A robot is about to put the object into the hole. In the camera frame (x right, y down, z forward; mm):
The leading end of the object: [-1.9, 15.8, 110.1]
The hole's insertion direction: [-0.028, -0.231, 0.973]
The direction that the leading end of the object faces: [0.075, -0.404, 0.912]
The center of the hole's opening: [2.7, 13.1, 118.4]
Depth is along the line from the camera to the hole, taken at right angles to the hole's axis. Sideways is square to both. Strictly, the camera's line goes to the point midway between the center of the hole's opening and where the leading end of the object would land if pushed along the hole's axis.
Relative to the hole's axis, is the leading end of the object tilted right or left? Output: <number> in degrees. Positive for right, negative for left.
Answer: 7
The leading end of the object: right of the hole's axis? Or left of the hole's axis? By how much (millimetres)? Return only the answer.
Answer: Left, 5 mm
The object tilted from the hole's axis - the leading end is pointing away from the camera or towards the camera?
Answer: Towards
